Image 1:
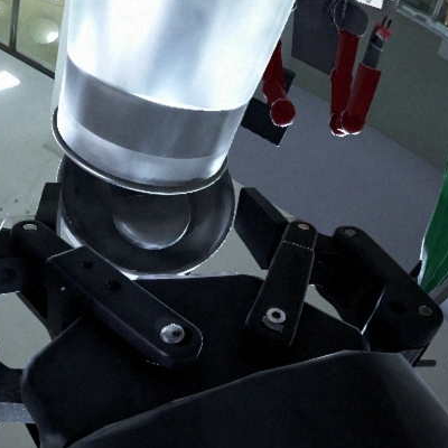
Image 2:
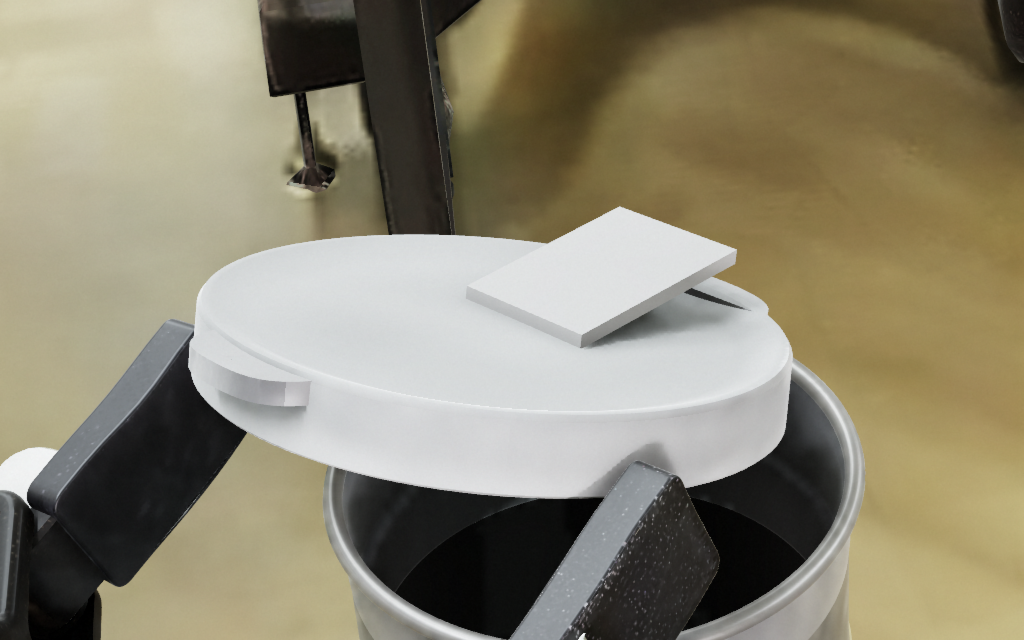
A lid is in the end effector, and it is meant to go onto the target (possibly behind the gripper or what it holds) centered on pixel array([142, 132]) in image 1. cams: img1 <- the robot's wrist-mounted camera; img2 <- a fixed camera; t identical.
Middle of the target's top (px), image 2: [591, 465]
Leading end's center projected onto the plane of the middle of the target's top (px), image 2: [499, 495]
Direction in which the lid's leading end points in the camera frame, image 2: [-0.10, 0.95, 0.29]
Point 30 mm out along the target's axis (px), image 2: [578, 306]
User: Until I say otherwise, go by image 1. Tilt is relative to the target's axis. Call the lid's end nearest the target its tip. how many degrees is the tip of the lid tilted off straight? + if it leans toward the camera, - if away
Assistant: +22°
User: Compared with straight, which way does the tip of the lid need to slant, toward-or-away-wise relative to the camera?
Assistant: Away from the camera
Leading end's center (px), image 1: [150, 184]
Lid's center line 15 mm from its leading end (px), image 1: [143, 198]
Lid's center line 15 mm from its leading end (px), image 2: [498, 298]
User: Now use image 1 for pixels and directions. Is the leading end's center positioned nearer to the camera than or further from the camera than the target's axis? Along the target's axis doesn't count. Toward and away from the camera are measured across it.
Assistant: Nearer
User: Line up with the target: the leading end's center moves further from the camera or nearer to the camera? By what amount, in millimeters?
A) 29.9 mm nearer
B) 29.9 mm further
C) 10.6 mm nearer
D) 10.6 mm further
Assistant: D
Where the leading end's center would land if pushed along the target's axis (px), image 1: [161, 152]
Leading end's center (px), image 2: [488, 396]
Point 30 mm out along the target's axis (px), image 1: [127, 181]
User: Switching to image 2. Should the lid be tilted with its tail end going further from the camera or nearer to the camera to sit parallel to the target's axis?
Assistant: Nearer
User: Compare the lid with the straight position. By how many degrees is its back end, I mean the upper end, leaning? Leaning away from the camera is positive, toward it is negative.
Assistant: +19°
